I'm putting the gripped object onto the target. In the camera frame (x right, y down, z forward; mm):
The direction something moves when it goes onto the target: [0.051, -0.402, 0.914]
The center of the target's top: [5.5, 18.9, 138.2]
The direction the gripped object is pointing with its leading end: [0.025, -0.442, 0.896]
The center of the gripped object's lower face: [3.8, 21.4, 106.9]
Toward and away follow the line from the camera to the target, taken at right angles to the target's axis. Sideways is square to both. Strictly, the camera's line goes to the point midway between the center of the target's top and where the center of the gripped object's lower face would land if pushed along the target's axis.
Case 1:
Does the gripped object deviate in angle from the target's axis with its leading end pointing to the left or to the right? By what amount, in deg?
1° left

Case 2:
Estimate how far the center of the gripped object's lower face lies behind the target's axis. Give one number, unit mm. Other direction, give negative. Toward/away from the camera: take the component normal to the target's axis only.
-10.4

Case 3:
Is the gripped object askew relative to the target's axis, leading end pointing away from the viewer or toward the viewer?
toward
